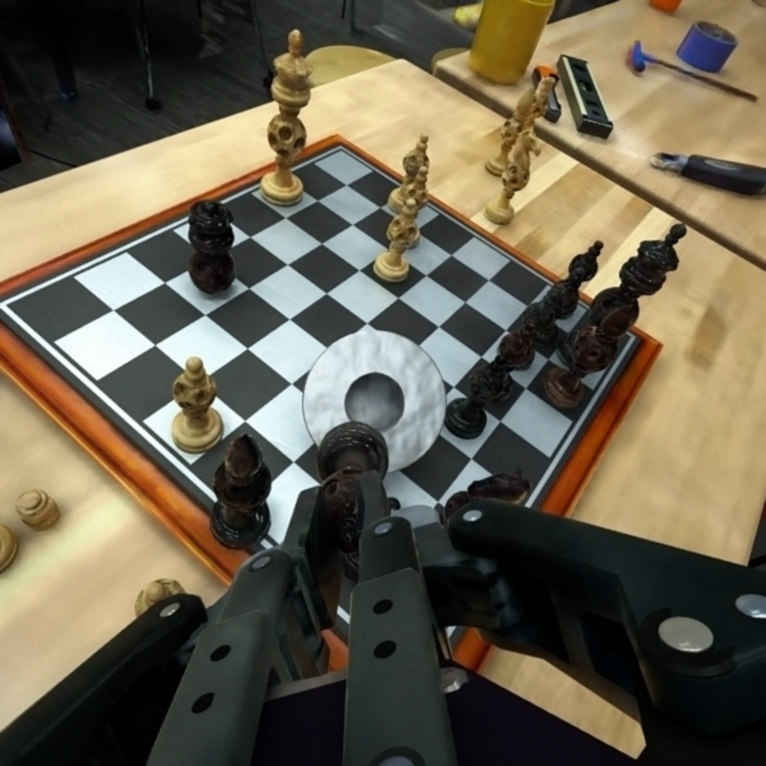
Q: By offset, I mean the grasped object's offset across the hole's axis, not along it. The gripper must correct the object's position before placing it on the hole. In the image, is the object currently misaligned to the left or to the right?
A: To the left
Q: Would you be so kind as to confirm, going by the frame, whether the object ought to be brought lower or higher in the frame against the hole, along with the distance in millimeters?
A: Higher, 17 mm
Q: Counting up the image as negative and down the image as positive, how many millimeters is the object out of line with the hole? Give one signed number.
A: +17 mm
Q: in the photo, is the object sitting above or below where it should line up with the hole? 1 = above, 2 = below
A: 2
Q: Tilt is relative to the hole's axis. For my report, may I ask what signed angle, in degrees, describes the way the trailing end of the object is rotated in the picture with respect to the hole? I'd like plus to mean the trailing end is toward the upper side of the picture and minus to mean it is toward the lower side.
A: -10.5°
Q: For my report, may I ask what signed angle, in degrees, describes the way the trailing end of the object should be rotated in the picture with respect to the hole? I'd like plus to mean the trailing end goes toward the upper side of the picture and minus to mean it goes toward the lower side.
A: +10.5°
